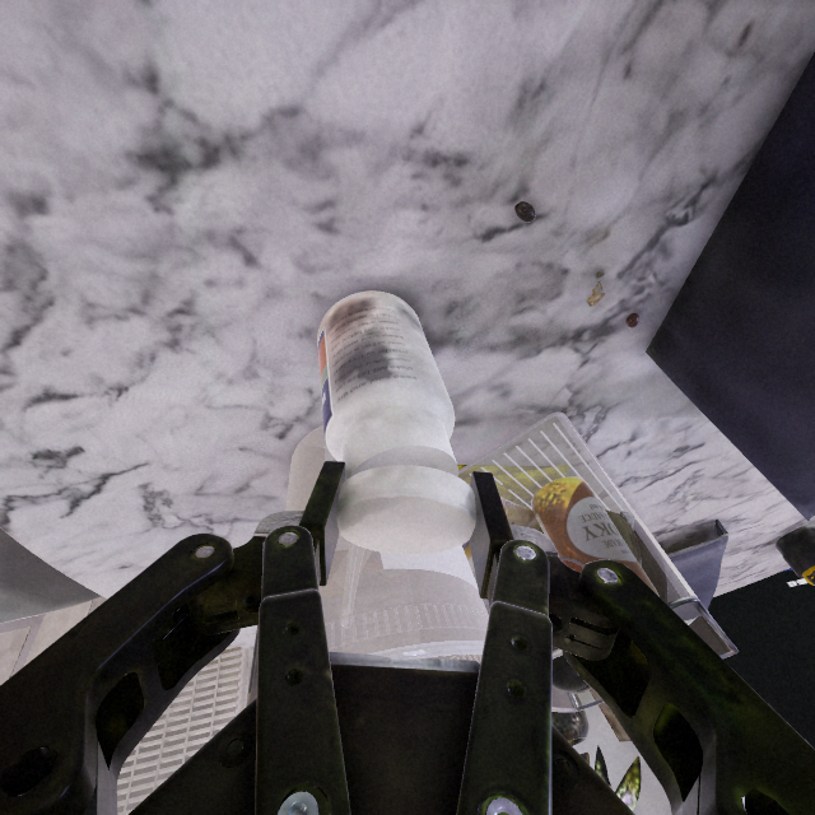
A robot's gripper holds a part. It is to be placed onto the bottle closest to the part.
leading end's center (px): (406, 500)
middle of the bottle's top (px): (402, 483)
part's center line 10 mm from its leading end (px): (405, 528)
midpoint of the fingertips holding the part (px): (407, 486)
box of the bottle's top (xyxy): [344, 445, 457, 516]
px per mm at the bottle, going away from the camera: 1.6
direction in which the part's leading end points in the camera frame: [0.03, -0.77, 0.63]
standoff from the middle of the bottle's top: 7.2 mm
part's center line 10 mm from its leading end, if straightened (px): (412, 526)
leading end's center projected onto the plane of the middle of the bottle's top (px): (402, 483)
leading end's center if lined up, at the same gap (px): (406, 501)
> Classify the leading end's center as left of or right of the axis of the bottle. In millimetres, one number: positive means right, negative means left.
0.0
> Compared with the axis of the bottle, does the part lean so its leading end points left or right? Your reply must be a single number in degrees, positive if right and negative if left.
13
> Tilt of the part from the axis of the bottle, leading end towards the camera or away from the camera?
towards
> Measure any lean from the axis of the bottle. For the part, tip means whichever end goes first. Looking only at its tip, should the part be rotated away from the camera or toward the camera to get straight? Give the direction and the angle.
Away from the camera, 5°
